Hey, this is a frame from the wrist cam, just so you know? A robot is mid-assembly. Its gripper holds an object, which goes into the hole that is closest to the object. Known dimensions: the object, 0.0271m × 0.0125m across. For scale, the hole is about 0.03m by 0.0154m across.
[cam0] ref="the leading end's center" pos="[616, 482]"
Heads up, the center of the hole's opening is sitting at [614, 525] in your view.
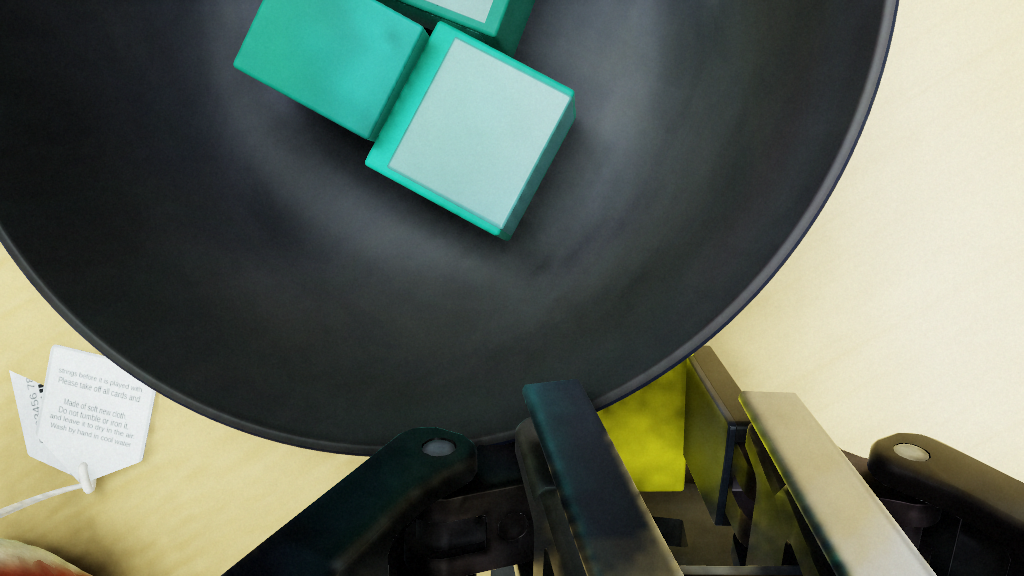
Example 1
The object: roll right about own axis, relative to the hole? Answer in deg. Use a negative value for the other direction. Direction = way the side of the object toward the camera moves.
17
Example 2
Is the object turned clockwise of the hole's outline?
No.
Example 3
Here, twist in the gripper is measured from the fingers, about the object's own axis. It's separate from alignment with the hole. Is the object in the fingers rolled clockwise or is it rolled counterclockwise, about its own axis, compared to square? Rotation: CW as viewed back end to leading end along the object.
counterclockwise
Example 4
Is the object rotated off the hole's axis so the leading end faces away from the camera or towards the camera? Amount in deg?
1 degree away
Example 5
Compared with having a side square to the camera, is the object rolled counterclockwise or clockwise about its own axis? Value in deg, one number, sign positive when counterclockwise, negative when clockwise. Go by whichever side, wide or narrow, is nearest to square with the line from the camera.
18
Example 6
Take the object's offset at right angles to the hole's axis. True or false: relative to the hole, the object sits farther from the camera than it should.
True
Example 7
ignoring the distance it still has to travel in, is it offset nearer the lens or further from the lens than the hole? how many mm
further from the lens, 6.0 mm
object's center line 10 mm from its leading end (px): [619, 438]
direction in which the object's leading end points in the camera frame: [-0.05, 0.99, 0.10]
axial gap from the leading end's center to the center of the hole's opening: 7.4 mm
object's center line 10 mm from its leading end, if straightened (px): [619, 438]
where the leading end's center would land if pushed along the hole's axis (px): [614, 515]
